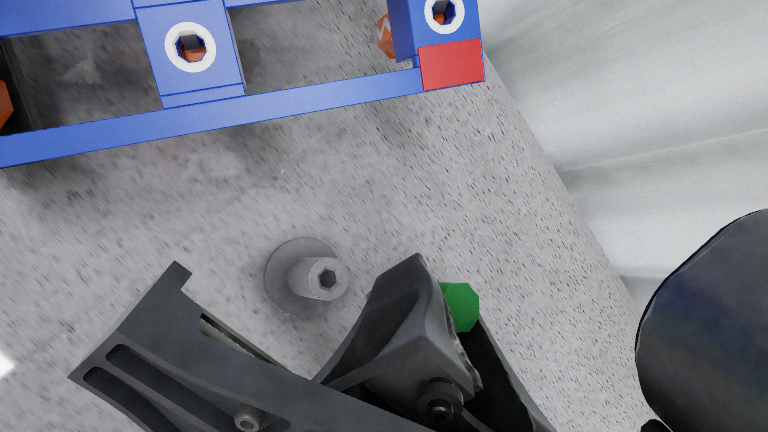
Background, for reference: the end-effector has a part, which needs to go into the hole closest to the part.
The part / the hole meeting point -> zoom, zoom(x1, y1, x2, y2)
zoom(300, 250, 400, 350)
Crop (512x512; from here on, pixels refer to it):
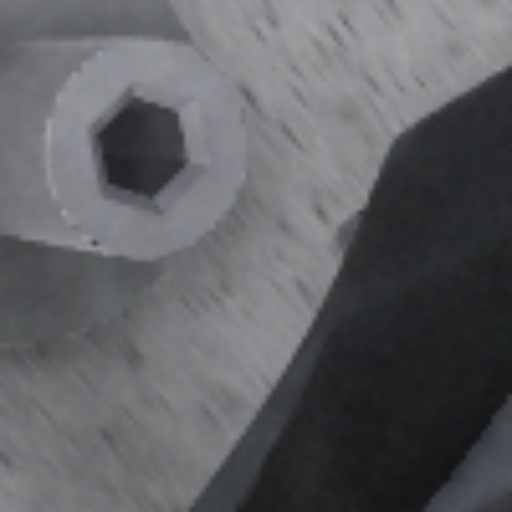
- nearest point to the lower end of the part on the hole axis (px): (263, 157)
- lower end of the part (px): (349, 237)

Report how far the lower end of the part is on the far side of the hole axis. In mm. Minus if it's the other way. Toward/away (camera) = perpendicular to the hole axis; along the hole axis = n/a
9.6

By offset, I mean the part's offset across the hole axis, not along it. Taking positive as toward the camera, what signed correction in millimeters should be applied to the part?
+9.6 mm
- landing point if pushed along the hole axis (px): (228, 221)
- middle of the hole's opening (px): (149, 148)
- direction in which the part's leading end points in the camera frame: [-0.45, 0.11, 0.89]

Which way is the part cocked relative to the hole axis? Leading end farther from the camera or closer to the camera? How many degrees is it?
Unclear from this view: somewhere between 29 degrees closer and 14 degrees farther. A closer look or another angle would help.
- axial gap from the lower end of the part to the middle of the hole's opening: 25.8 mm

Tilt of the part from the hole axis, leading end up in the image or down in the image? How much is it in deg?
Can't tell exactly from this view: probably between 19 degrees up and 24 degrees down. A closer look or another angle would help.
